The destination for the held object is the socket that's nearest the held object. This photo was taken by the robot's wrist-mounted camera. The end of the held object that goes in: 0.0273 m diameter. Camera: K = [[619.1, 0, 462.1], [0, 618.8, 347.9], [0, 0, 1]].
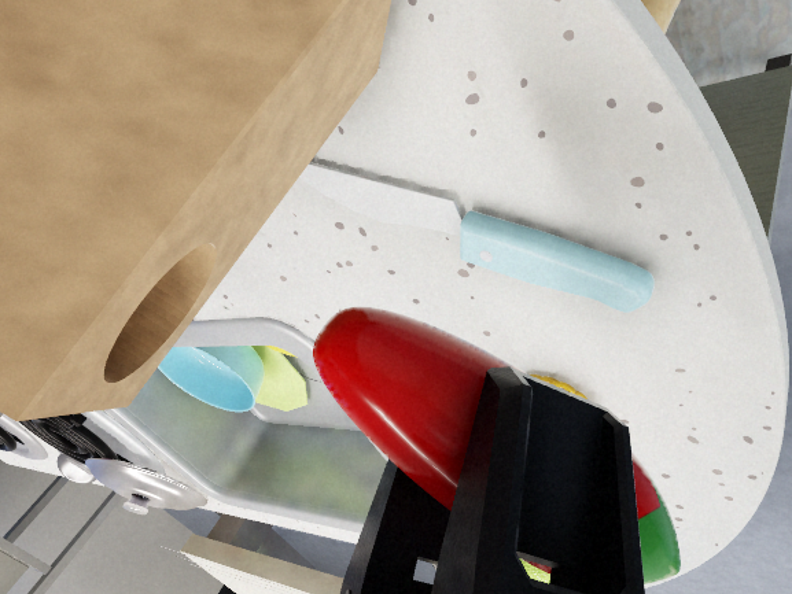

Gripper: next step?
Tilt the held object's rear end 7° closer to the camera, pivoting on its leading end. Move the held object 13.2 mm down in the image and 12.2 mm farther from the camera. Then slide it straight in.
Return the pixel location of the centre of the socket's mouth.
(164,312)
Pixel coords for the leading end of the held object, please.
(323,326)
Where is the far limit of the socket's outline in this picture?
(182,319)
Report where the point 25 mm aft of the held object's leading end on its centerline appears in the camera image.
(437,405)
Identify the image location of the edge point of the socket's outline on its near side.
(139,303)
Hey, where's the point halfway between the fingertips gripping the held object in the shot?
(505,411)
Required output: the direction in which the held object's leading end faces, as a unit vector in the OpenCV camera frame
[-0.78, -0.57, -0.27]
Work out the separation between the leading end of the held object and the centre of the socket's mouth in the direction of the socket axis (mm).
25.2
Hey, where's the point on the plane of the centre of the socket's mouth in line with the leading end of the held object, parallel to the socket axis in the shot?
(194,240)
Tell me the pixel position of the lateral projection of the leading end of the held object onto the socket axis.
(283,388)
